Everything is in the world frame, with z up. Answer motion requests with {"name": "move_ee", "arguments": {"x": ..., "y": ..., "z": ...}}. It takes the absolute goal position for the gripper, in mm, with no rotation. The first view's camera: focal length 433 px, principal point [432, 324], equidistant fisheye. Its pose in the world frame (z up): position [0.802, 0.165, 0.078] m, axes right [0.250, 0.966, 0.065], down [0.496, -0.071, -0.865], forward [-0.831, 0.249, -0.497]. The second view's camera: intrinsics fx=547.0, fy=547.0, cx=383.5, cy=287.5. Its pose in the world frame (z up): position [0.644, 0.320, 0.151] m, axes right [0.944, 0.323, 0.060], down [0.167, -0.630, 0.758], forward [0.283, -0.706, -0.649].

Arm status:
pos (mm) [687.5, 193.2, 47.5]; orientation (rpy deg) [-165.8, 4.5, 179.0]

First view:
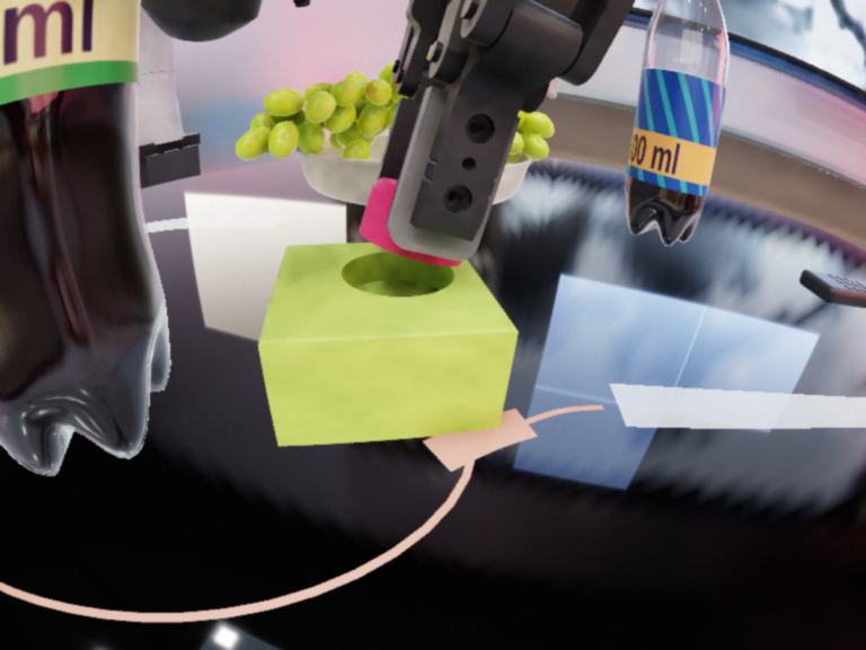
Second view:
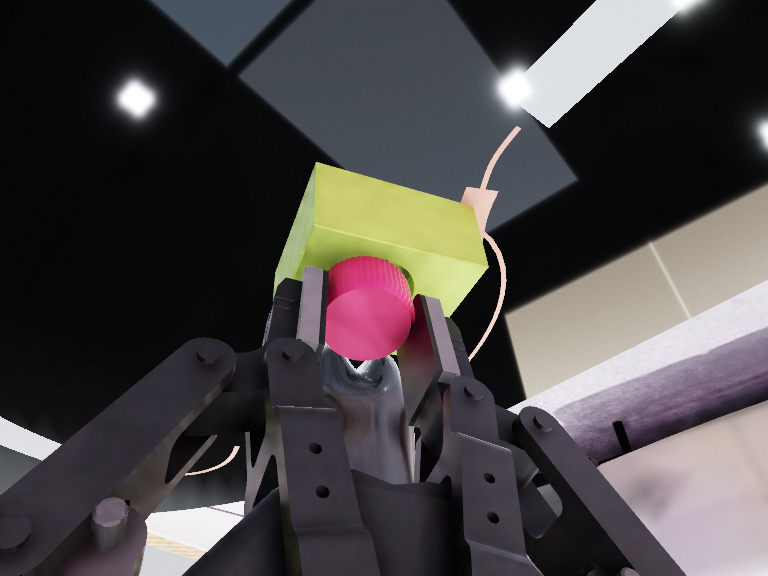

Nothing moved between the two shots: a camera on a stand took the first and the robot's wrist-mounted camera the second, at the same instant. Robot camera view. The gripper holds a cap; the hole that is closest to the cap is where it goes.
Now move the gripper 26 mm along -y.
{"name": "move_ee", "arguments": {"x": 687.5, "y": 167.2, "z": 47.5}}
